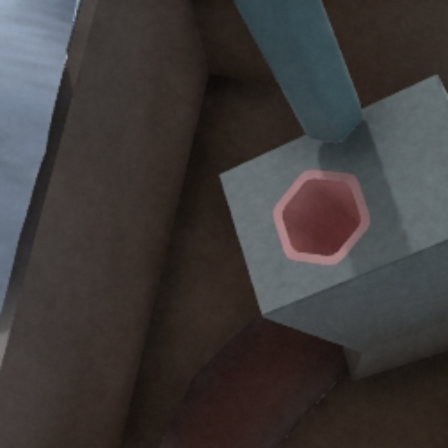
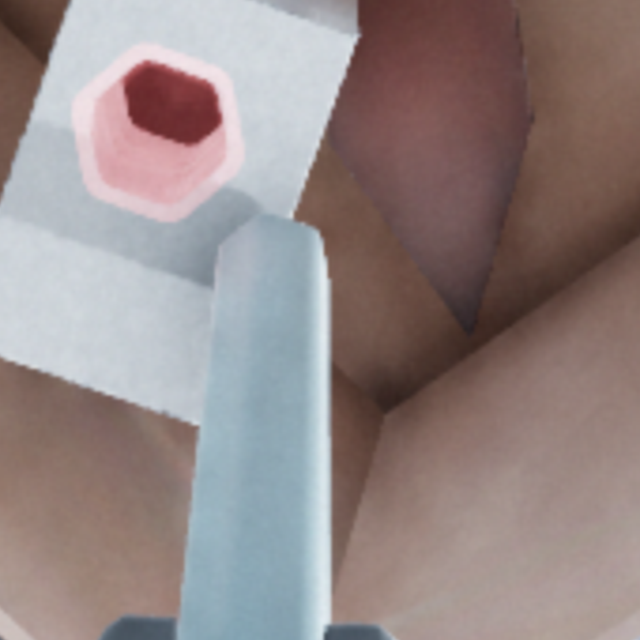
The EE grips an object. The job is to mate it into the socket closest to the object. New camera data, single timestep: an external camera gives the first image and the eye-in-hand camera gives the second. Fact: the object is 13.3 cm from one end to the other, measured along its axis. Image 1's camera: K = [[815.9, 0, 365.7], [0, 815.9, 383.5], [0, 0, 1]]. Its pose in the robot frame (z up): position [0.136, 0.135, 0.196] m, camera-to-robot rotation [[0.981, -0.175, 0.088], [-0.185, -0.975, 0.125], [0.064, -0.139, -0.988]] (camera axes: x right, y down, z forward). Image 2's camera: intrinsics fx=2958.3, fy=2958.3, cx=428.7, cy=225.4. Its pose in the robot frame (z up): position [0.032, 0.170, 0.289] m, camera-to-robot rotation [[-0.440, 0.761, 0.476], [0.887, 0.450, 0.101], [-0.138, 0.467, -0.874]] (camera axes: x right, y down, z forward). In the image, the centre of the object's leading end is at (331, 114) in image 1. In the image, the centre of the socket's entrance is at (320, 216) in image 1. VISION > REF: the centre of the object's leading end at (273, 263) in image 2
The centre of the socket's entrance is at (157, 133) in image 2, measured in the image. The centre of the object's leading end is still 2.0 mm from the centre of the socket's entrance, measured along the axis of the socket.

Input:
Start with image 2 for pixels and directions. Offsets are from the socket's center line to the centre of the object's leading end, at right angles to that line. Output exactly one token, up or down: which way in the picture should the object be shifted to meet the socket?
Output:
up

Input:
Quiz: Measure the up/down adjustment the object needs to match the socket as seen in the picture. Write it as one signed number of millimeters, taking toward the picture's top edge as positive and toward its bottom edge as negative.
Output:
+9.9 mm

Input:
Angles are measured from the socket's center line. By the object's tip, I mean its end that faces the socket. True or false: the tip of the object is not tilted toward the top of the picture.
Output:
False

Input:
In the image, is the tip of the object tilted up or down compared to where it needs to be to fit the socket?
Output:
up

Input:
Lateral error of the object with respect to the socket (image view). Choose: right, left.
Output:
Right

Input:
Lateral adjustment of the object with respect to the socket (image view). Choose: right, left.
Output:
Left
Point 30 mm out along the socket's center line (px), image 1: (217, 137)
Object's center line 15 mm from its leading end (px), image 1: (302, 51)
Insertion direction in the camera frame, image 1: [0.29, 0.07, 0.96]
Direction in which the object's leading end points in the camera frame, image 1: [0.18, 0.16, 0.97]
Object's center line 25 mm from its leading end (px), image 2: (267, 380)
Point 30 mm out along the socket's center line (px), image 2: (129, 194)
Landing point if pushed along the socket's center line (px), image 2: (274, 259)
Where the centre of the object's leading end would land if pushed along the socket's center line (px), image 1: (336, 120)

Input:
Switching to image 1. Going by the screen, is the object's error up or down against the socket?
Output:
The error is up on the screen.

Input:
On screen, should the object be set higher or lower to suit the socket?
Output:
lower
